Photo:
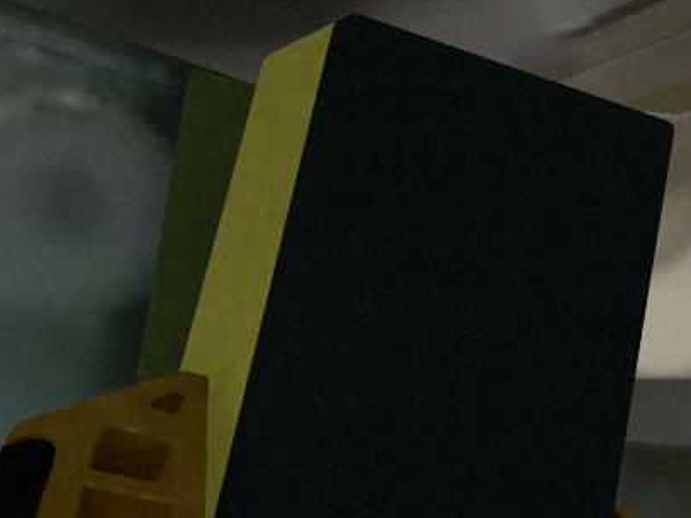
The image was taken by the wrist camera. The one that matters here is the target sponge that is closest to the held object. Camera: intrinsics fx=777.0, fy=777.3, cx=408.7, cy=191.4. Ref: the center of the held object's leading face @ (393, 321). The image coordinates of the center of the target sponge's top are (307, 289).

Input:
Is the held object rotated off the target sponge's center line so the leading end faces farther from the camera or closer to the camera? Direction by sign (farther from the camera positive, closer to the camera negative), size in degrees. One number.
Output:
10

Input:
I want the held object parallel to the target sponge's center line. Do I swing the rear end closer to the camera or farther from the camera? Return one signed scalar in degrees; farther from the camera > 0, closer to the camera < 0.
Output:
10

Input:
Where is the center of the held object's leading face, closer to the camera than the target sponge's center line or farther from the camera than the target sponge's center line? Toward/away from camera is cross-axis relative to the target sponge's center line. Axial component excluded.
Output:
Closer

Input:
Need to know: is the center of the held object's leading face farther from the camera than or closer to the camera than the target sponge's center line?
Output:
Closer

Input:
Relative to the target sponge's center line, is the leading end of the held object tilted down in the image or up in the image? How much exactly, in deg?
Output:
Down, 1°
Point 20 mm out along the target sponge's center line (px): (349, 282)
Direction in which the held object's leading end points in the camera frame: [-0.45, 0.20, 0.87]
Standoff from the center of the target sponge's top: 42.9 mm
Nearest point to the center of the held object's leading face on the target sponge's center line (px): (408, 273)
